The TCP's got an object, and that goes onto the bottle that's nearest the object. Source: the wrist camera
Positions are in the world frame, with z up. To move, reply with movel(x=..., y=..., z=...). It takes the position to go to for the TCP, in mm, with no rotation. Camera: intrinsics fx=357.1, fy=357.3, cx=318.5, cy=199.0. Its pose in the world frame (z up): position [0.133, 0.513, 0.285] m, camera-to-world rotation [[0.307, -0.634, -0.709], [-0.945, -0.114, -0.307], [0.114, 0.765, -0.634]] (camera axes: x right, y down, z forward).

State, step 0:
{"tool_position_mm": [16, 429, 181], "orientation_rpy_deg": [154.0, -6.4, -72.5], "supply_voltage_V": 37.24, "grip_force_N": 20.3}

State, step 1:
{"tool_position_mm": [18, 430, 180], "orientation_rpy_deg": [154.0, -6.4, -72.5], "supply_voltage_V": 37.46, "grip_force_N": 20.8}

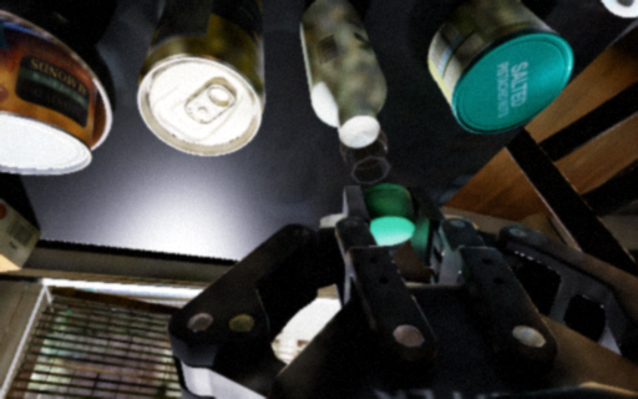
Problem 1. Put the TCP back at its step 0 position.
movel(x=16, y=429, z=181)
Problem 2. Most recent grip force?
20.8 N
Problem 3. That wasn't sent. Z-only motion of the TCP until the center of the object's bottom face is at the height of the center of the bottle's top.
movel(x=18, y=430, z=160)
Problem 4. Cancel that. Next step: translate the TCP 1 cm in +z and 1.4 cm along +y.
movel(x=18, y=444, z=190)
